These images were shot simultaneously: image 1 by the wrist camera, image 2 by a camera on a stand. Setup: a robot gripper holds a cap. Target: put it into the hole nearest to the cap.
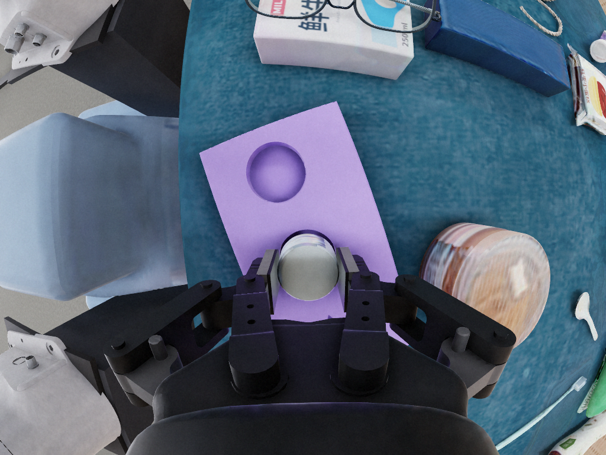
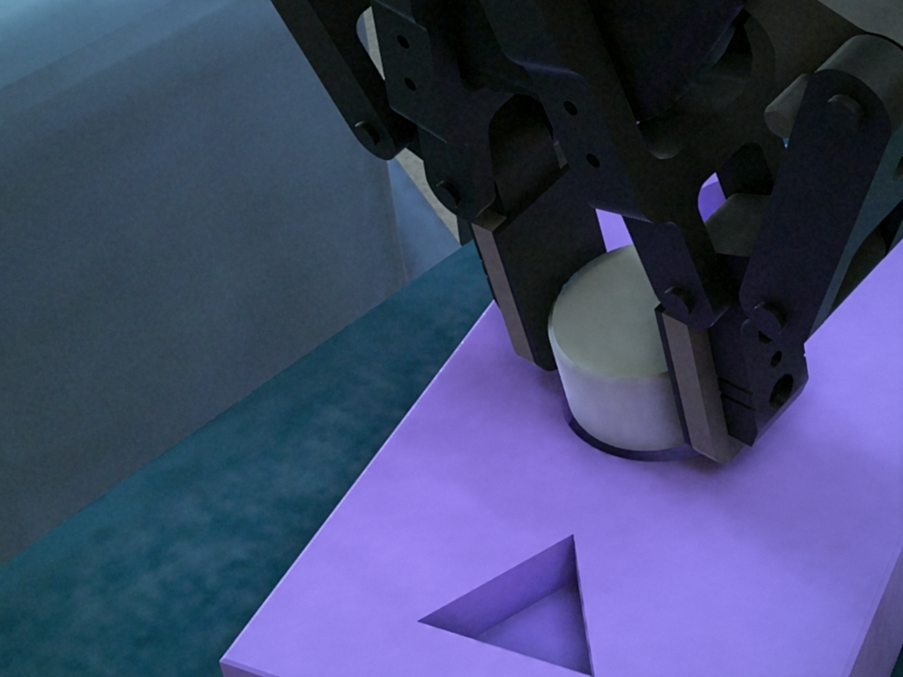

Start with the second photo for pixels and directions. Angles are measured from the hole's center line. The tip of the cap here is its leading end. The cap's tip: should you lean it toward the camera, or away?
toward
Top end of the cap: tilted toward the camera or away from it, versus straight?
Toward
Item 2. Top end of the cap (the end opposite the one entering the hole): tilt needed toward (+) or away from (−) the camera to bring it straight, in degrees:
-8°
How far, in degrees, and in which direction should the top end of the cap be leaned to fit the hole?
7° to the right
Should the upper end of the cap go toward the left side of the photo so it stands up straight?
No
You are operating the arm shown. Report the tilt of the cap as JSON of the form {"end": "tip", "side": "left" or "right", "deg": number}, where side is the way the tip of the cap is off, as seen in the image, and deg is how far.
{"end": "tip", "side": "right", "deg": 7}
